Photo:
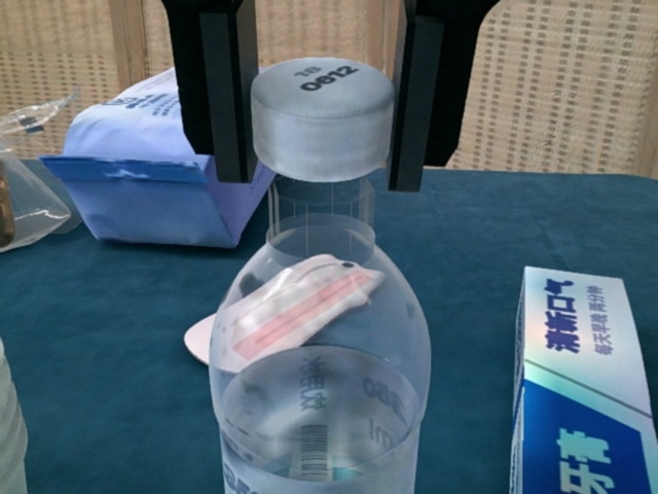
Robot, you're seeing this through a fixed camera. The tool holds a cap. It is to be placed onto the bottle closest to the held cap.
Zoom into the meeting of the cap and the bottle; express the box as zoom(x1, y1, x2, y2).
zoom(220, 30, 450, 260)
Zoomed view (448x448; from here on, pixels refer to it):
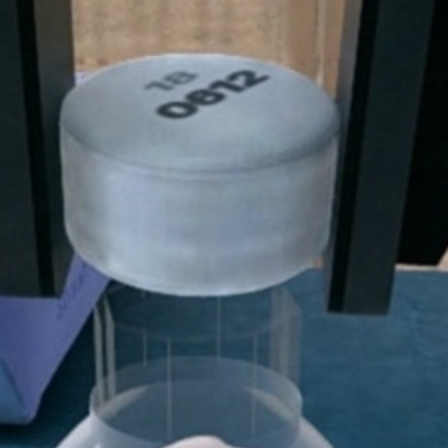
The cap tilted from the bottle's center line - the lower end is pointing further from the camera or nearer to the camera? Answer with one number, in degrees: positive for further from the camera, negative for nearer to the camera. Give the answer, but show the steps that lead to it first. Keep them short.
If it were straight, the cap would be seen about 73° from end-on
It's seen about 61° from end-on
Its top leans 73 - 61 = 12° nearer to the camera, so its lower end points further from the camera
=> 12
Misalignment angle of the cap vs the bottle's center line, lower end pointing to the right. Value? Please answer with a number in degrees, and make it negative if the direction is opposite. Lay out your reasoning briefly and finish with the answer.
Lower end at (198, 232)
10 mm back along its center line: (200, 152)
If it were straight, that would be at (198, 146)
The difference has a component of 1.3 px to the right
At about 8.97 px/mm, that's 1.3 / 8.97 = 0.1 mm
Its top leans asin(0.1 / 10) = 1° that way, so its lower end points to the left
=> -1
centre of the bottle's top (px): (195, 303)
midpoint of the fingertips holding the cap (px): (197, 218)
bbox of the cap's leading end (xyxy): [66, 174, 330, 301]
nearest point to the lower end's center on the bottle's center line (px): (195, 233)
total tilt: 11 deg
